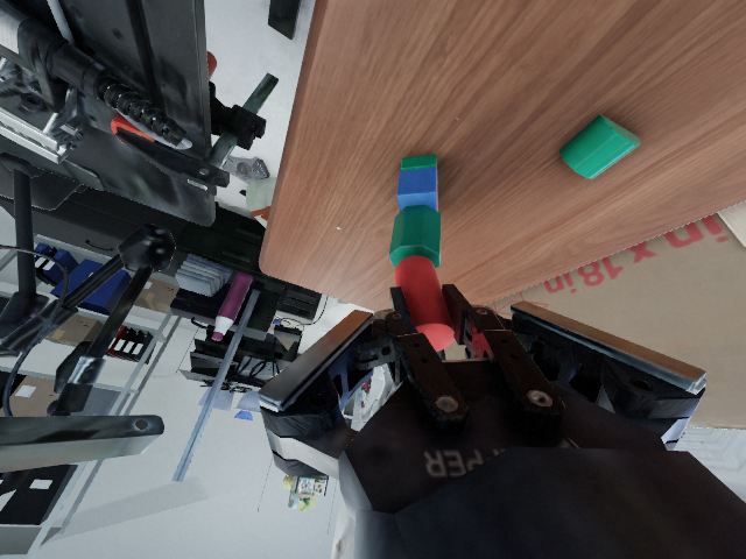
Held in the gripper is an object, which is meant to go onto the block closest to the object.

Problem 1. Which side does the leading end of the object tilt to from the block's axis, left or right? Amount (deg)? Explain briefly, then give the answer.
Leading end at (414, 271)
50 mm back along its center line: (425, 324)
If it were straight, that would be at (409, 335)
The difference has a component of 15.5 px right
At about 1.62 px/mm, that's 15.5 / 1.62 = 9.6 mm
Its back end leans asin(9.6 / 50) = 11° that way, so its leading end points left
Answer: left, 11°
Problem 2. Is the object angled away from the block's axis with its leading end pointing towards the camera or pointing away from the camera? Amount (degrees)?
away, 17°
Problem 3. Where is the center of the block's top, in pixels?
(414, 261)
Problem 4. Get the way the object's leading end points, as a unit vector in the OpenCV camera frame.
[-0.03, -0.67, 0.74]
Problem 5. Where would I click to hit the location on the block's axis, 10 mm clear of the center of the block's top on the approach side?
(413, 272)
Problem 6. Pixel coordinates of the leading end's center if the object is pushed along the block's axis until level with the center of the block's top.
(415, 261)
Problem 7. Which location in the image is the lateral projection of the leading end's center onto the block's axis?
(413, 271)
